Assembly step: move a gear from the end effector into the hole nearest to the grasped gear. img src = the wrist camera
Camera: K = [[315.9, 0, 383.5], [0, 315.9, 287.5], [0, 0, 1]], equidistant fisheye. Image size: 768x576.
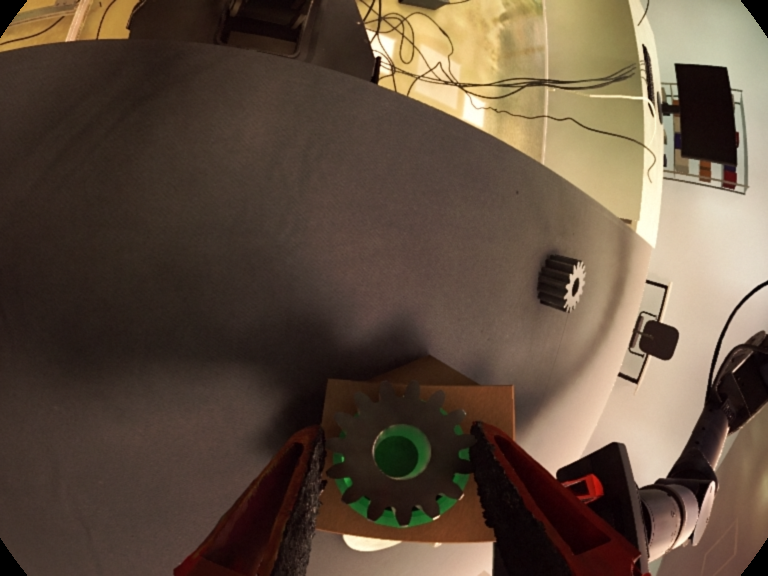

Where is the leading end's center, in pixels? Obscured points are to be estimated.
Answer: x=396, y=456
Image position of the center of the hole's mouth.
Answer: x=400, y=462
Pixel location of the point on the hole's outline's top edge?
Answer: x=400, y=405
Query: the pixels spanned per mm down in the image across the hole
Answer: 2.6
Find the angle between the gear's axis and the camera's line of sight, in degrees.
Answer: 5°
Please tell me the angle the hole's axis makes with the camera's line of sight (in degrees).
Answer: 4°
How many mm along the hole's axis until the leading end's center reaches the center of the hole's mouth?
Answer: Unclear when looking along the axis: probably 0 to 10 mm. A look from the side would help.
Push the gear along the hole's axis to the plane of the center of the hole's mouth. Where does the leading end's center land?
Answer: x=397, y=457
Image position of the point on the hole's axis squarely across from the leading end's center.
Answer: x=399, y=462
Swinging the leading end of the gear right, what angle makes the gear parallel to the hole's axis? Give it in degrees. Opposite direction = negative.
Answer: 8
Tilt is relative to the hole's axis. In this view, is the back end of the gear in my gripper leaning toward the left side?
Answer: No
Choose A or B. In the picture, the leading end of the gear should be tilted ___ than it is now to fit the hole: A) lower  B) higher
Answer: B
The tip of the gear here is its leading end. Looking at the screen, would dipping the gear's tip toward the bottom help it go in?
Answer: No
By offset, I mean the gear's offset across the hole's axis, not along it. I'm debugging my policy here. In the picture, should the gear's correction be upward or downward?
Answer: Downward
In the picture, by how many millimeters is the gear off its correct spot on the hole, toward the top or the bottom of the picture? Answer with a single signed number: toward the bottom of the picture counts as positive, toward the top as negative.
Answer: -2.0 mm
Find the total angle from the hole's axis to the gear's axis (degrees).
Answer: 8°
